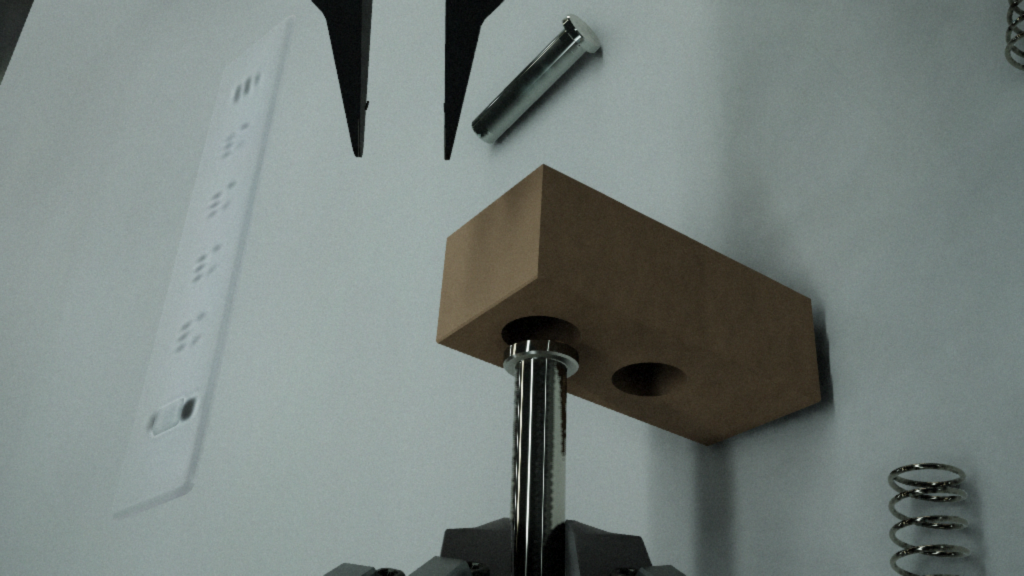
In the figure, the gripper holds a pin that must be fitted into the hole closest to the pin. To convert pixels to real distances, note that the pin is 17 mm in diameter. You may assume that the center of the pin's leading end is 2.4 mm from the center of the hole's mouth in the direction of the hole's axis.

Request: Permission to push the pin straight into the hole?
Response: No. Tilt the pin's rear end 4° closer to the camera, pivoting on its leading end. Shift the pin 4 mm closer to the camera. Then slide it straight in.

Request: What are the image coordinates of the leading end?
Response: (541, 353)

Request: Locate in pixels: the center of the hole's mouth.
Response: (541, 335)

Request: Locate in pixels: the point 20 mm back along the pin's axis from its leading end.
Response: (539, 437)

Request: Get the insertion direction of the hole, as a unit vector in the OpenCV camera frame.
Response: [0.06, -0.85, 0.52]

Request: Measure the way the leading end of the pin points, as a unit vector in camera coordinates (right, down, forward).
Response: [0.03, -0.88, 0.46]

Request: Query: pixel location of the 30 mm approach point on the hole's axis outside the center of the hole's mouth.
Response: (535, 461)

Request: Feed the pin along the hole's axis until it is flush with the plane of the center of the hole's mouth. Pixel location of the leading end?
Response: (541, 344)

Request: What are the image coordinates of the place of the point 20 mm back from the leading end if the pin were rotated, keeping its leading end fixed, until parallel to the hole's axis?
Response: (537, 435)
